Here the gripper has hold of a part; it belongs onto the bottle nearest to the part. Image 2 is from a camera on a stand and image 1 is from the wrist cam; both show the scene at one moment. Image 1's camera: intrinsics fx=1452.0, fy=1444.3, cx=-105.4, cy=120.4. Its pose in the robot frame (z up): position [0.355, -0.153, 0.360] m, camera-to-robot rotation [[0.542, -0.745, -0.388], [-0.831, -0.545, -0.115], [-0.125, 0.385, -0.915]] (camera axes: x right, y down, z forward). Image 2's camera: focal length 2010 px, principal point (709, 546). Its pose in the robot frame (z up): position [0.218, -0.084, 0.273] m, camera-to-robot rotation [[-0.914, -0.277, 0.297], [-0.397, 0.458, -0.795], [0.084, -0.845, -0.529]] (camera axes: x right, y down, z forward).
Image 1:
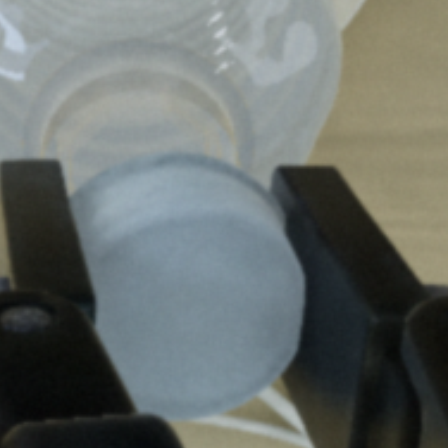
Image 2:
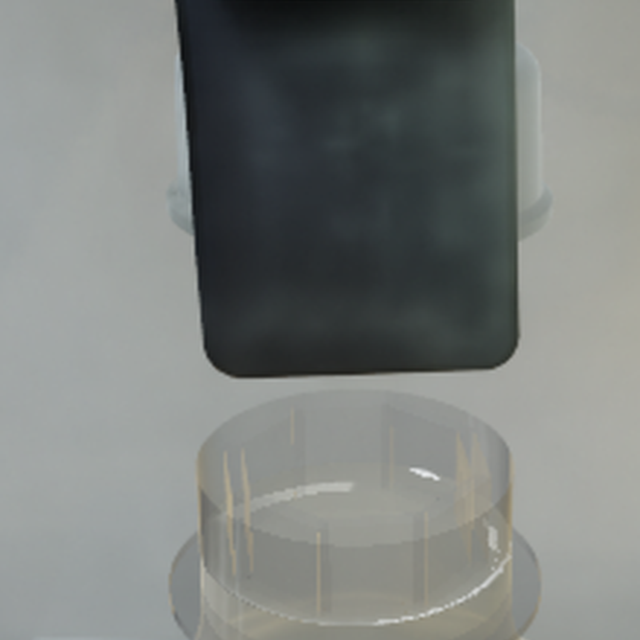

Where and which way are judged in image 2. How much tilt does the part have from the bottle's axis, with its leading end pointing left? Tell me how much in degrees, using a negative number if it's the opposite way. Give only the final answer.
-0.8
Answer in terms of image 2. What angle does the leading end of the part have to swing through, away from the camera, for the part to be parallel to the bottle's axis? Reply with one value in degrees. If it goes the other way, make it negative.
7.1
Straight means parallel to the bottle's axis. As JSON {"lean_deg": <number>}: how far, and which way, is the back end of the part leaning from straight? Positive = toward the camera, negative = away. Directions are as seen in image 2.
{"lean_deg": -7.1}
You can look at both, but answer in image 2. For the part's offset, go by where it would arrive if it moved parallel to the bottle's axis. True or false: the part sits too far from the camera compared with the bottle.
True
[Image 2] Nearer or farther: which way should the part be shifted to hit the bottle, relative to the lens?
Nearer
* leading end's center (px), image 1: (165, 267)
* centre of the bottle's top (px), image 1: (139, 183)
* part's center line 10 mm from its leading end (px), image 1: (181, 310)
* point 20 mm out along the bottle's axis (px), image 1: (144, 257)
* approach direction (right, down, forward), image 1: [0.13, -0.38, 0.91]
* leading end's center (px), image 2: (363, 208)
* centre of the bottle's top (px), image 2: (356, 459)
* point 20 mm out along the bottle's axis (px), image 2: (354, 228)
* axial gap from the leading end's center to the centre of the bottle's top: 21 mm
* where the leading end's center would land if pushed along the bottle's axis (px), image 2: (364, 444)
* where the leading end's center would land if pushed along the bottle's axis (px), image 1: (158, 189)
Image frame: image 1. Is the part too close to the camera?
No.
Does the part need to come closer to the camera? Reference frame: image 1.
Yes.
